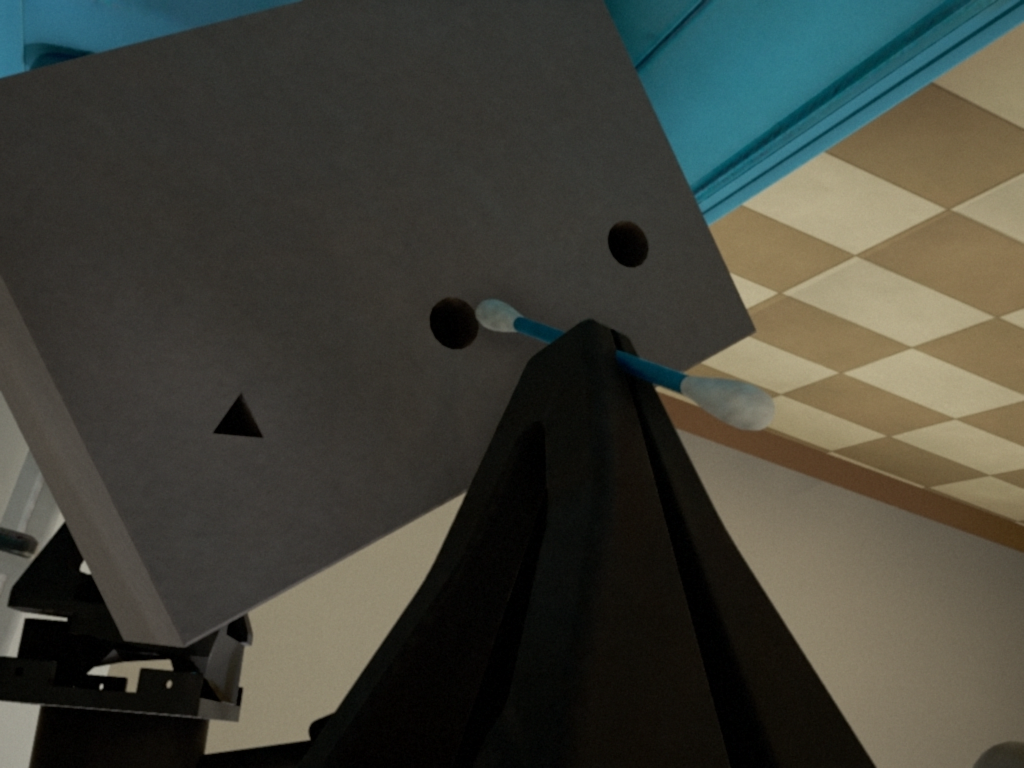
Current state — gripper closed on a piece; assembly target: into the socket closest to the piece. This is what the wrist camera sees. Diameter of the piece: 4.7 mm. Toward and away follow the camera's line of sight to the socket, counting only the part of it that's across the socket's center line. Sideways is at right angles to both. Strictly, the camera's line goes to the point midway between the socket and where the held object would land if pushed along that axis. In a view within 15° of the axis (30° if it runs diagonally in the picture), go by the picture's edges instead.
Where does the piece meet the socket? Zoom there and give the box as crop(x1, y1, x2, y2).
crop(390, 210, 570, 390)
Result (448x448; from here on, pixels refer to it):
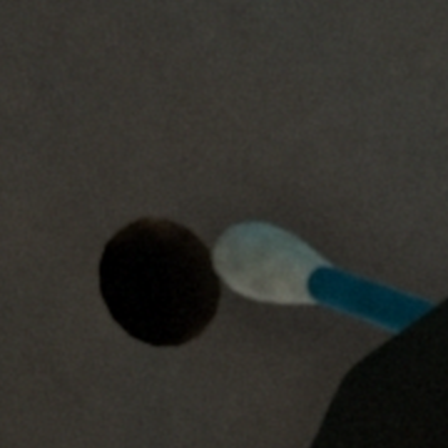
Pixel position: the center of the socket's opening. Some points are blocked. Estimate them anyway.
(160, 281)
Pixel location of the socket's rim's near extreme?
(106, 310)
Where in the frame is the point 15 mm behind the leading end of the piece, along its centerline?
(328, 285)
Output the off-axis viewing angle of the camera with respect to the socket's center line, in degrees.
28°
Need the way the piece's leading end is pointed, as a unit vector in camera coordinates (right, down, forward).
[-0.40, -0.20, 0.90]
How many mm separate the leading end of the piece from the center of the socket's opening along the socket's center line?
10.5 mm
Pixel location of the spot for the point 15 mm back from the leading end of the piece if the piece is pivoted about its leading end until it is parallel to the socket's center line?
(343, 192)
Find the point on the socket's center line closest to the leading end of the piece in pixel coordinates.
(227, 245)
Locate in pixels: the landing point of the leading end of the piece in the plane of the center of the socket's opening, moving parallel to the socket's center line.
(166, 287)
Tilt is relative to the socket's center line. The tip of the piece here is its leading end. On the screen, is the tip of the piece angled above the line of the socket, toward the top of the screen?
Yes
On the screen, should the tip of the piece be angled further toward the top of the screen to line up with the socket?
No
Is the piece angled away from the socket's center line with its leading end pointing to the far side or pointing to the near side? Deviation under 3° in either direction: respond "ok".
Far side
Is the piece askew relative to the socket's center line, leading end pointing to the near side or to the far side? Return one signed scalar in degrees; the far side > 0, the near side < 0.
+14
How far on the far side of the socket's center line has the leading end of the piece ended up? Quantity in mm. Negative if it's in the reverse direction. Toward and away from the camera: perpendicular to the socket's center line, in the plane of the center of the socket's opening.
+0.2
